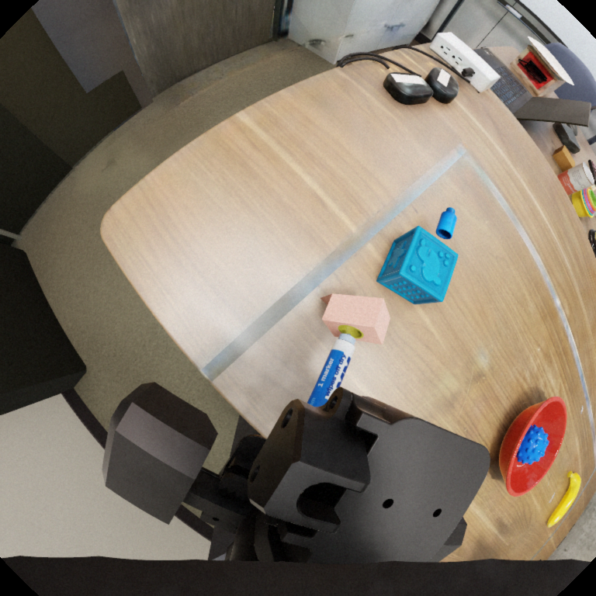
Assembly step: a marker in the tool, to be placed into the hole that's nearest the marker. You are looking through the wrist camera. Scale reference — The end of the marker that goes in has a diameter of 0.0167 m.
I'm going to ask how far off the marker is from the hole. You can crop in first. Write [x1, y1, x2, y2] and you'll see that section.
[280, 300, 400, 420]
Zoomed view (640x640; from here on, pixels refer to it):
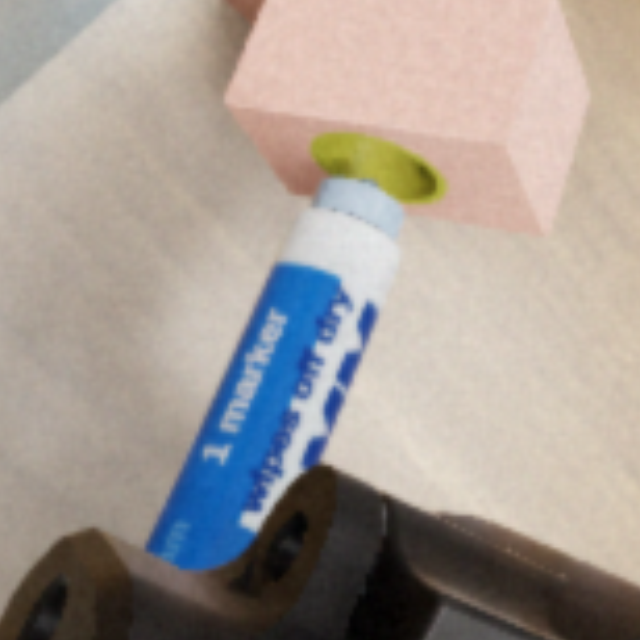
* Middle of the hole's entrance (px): (378,169)
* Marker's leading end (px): (370,179)
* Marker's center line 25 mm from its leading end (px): (307,333)
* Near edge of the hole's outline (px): (386,145)
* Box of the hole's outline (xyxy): [319, 137, 437, 199]
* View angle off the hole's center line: 67 degrees
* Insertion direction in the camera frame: [0.39, -0.82, 0.43]
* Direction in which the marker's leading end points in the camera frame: [0.42, -0.80, 0.43]
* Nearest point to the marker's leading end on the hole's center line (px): (372,185)
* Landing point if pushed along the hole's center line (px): (376,163)
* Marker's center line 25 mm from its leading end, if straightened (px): (311,335)
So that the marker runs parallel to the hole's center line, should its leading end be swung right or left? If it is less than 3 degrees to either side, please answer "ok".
ok
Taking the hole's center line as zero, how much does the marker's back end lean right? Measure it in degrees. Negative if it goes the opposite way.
-2
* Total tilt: 2 degrees
